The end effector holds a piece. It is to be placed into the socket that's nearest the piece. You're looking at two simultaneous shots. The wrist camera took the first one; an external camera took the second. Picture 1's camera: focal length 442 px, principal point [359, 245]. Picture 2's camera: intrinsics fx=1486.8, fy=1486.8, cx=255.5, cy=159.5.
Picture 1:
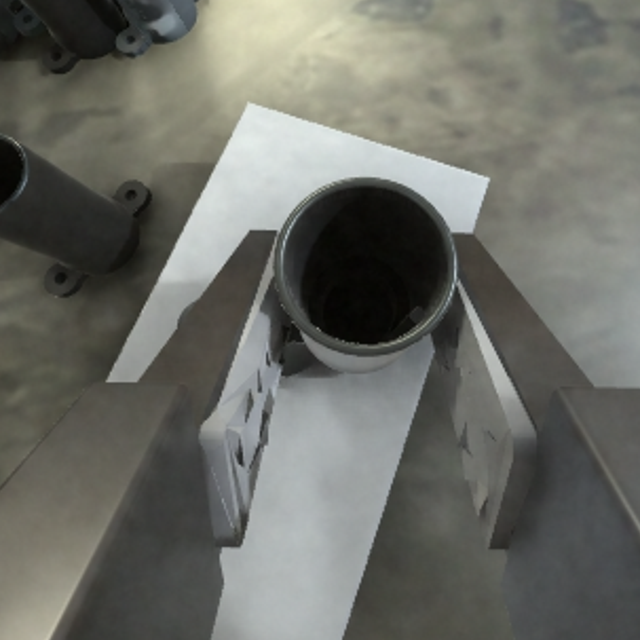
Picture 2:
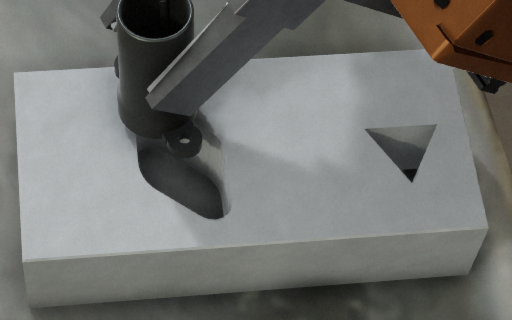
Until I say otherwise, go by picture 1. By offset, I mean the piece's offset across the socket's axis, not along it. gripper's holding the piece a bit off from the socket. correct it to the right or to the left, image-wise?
to the left

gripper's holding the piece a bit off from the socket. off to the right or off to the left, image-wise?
to the right

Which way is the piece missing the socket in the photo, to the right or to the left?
It's missing it to the right.

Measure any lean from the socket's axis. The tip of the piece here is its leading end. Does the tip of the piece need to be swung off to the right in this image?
Yes.

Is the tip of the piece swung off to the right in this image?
No.
